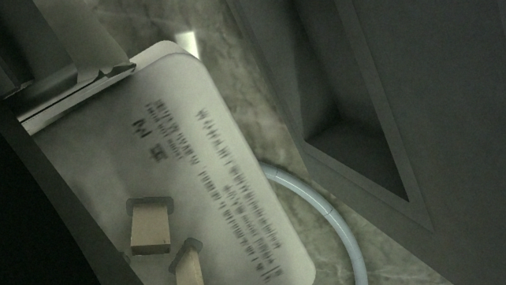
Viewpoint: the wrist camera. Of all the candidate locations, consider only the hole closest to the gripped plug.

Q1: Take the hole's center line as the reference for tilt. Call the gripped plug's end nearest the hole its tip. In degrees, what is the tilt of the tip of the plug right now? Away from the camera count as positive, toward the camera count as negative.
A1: -4°
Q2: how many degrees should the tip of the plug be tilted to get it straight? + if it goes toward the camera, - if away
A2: -4°
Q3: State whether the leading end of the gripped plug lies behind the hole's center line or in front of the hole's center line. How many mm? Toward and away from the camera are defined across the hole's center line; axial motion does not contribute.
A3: 7.3 mm in front
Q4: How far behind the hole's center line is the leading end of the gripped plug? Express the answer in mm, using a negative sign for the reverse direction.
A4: -7.3
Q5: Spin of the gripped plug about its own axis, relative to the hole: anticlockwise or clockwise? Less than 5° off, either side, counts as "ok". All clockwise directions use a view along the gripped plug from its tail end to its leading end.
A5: ok
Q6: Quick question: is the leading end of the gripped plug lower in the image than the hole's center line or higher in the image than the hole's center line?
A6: Lower
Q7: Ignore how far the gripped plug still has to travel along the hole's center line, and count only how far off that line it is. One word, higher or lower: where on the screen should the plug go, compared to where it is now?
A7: higher
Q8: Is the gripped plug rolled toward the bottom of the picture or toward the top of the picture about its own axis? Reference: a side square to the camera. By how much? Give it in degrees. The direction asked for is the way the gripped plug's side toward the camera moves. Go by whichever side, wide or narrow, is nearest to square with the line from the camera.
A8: 19° down
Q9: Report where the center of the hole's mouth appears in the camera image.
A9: (308, 78)
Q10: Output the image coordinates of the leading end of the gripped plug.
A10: (237, 138)
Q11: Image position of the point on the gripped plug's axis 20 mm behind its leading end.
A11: (171, 177)
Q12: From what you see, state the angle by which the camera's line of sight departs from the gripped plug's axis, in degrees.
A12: 87
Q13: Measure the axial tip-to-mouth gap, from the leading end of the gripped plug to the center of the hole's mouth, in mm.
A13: 26.8
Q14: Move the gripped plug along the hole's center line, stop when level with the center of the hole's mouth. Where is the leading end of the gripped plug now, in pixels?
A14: (324, 86)
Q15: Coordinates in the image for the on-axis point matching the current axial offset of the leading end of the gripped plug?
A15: (226, 127)
